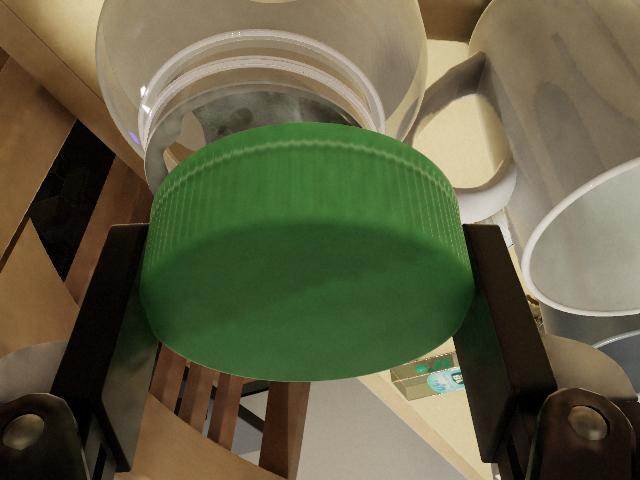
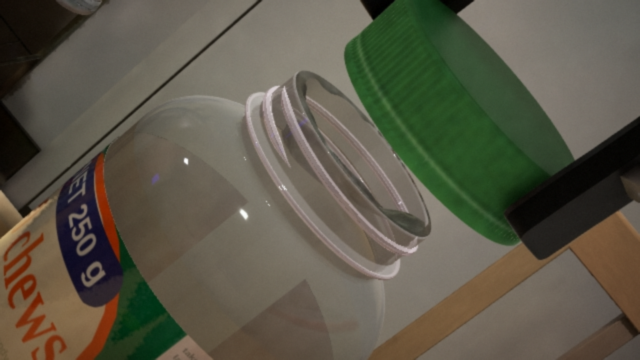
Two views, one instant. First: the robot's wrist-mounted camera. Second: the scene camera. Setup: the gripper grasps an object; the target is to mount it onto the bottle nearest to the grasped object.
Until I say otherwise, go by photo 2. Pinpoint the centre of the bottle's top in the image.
(365, 152)
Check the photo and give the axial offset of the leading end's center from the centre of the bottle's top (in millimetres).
15 mm
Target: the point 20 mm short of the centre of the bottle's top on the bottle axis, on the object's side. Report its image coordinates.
(432, 99)
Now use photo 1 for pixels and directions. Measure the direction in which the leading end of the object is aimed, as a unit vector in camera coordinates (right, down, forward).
[-0.03, -0.81, 0.58]
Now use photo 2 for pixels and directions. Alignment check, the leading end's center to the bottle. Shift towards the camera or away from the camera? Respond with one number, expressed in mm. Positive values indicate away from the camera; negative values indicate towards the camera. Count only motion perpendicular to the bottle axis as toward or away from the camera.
+4
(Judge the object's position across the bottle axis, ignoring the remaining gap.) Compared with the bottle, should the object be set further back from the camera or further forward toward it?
Further back
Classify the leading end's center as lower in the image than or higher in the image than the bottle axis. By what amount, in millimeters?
Lower, 8 mm
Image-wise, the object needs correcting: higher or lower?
Higher
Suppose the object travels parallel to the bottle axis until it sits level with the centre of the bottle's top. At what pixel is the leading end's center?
(382, 181)
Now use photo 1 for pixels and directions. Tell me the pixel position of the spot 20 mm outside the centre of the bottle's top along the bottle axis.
(261, 253)
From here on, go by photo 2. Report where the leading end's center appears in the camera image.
(434, 141)
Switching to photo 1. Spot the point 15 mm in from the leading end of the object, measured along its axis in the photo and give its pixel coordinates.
(307, 299)
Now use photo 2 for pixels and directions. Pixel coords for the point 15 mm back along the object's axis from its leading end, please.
(484, 99)
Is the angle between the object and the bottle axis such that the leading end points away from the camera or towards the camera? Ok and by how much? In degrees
Away, 3.0°
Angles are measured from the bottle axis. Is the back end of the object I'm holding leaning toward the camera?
Yes.
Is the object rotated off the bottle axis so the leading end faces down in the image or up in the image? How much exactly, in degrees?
Down, 2.1°
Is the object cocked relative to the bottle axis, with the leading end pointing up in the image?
No
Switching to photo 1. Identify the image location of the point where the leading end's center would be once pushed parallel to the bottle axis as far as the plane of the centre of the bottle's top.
(304, 177)
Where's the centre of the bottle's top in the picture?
(263, 178)
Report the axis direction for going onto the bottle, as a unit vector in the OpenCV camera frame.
[-0.04, -0.77, 0.63]
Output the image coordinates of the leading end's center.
(306, 232)
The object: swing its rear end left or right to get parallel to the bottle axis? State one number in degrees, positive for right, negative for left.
+0.5
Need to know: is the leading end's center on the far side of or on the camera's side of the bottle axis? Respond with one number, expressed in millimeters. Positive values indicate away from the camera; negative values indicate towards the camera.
0
